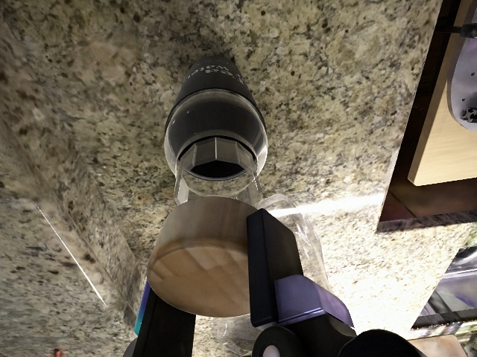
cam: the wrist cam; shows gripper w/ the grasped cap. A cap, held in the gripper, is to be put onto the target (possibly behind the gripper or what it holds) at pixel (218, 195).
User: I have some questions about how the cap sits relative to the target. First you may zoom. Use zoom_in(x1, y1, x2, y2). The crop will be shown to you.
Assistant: zoom_in(70, 100, 310, 340)
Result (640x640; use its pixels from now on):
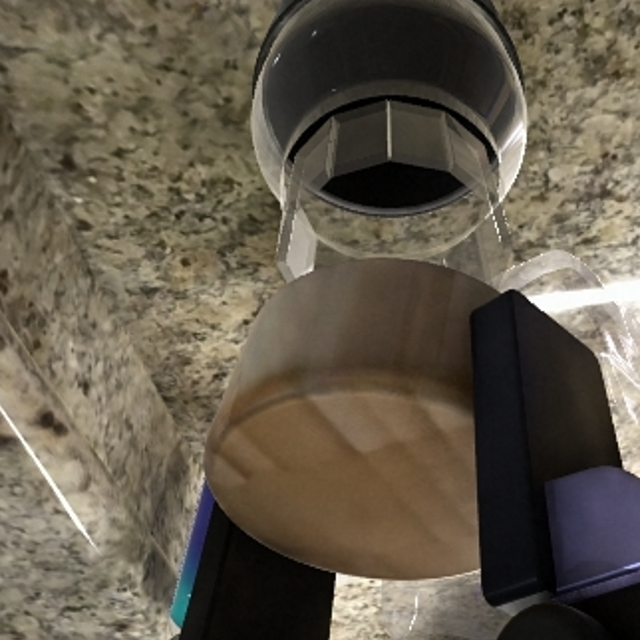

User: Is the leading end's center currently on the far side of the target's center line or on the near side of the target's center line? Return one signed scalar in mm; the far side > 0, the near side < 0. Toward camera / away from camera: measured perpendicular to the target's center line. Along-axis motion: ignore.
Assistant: 9.2

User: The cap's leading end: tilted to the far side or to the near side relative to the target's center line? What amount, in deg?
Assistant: near side, 2 deg

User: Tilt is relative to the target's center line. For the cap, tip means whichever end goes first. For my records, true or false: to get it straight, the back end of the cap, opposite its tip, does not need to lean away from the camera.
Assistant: True

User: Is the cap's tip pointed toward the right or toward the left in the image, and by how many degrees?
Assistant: Toward the right, 8°

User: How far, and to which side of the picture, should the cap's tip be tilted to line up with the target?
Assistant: 8° to the left

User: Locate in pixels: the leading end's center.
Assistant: [399, 369]

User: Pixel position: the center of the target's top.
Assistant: [396, 255]

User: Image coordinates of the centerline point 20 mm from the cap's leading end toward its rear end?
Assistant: [382, 479]

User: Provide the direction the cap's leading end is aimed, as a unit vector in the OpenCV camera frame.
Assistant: [0.06, -0.58, 0.81]

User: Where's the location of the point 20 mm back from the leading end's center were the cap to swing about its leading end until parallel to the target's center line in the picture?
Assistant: [402, 476]

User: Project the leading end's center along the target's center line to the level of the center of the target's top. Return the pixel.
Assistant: [396, 293]

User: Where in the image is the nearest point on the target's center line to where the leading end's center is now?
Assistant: [398, 328]
